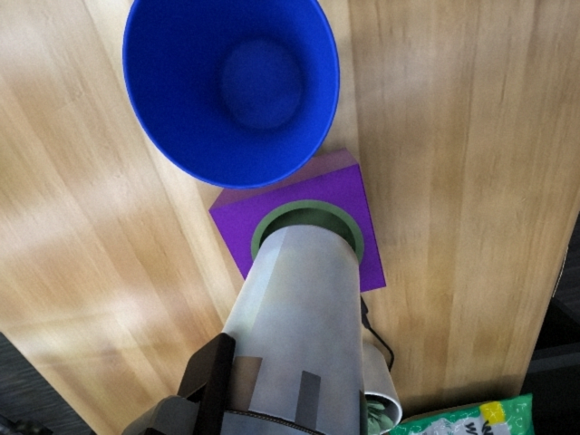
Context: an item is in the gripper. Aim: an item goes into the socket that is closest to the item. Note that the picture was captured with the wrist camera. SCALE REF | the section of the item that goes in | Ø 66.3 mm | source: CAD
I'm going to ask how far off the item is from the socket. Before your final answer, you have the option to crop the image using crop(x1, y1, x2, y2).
crop(80, 135, 380, 435)
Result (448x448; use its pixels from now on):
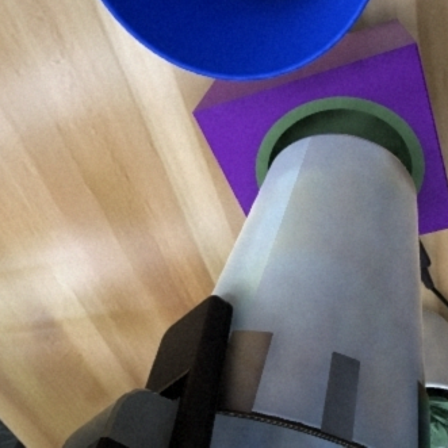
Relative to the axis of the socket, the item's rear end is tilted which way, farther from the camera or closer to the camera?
Farther
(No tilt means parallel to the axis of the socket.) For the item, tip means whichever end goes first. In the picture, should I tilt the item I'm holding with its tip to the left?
Yes
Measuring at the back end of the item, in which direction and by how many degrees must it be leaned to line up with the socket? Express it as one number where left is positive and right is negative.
-11°
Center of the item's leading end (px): (341, 187)
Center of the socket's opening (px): (339, 174)
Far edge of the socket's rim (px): (343, 230)
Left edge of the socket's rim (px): (268, 179)
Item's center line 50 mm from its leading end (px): (320, 291)
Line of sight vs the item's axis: 46°
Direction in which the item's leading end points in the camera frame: [0.20, -0.59, 0.78]
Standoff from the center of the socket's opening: 9.0 mm
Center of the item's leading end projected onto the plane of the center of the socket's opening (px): (340, 175)
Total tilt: 15°
